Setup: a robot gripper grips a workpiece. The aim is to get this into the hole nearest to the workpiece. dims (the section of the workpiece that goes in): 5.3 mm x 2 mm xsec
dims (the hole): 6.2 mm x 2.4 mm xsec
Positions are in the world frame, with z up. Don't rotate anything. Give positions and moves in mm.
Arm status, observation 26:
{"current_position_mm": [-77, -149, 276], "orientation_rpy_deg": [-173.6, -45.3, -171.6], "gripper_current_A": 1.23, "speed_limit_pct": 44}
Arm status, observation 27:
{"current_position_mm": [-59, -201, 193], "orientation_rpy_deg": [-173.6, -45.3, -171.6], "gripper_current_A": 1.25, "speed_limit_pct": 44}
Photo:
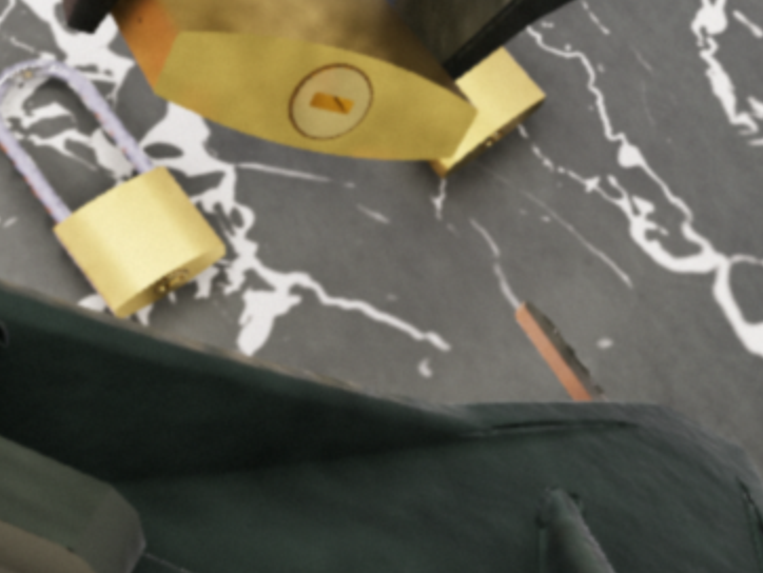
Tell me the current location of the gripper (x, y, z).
[-59, -201, 193]
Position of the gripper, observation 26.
[-77, -149, 276]
